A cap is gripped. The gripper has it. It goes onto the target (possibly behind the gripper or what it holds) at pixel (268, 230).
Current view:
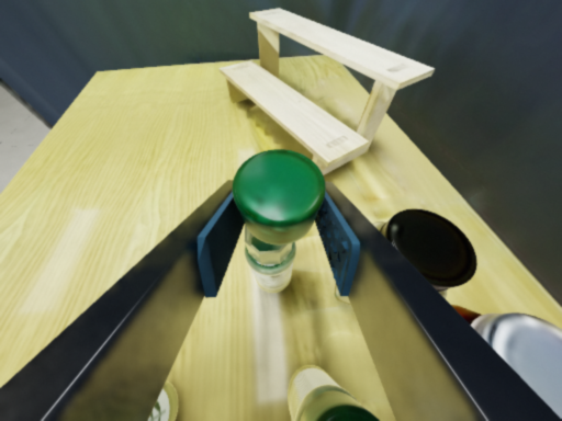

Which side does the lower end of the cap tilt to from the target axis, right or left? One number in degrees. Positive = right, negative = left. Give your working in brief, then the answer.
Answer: Lower end at (279, 210)
20 mm back along its center line: (279, 186)
If it were straight, that would be at (279, 182)
The difference has a component of 0.6 px left
At about 2.58 px/mm, that's 0.6 / 2.58 = 0.2 mm
Its back end leans asin(0.2 / 20) = 1° that way, so its lower end points right
Answer: 1
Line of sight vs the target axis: 27°
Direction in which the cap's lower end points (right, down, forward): [0.00, 0.47, 0.88]
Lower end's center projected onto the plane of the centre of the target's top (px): (279, 229)
